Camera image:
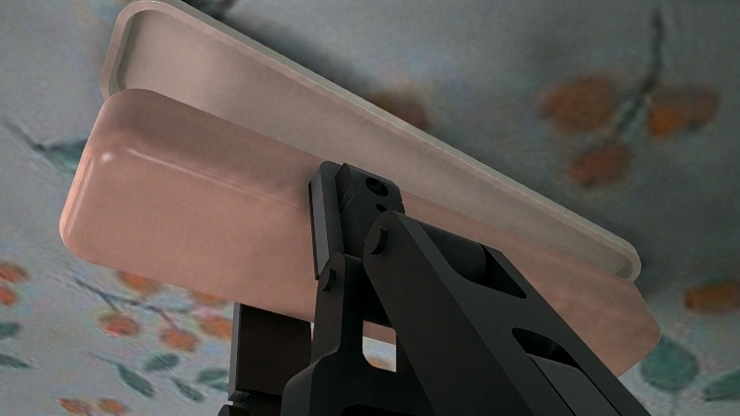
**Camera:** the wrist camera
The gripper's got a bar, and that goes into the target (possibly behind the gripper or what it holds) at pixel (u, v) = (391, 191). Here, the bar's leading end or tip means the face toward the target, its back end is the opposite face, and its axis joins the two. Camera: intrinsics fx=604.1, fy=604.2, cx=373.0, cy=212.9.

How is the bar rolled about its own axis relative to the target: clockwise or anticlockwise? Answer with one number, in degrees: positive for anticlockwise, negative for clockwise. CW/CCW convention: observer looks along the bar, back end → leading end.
-1
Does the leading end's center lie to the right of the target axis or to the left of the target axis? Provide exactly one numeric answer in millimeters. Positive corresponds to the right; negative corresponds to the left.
5.2
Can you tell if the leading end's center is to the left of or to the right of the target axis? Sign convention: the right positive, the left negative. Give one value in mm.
5.2
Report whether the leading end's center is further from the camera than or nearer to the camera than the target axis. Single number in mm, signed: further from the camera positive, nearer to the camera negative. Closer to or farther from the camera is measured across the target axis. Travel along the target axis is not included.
4.7
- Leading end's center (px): (400, 249)
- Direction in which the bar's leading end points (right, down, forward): [-0.12, -0.65, 0.75]
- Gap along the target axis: 22.7 mm
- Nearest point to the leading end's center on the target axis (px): (385, 238)
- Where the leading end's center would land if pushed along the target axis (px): (405, 202)
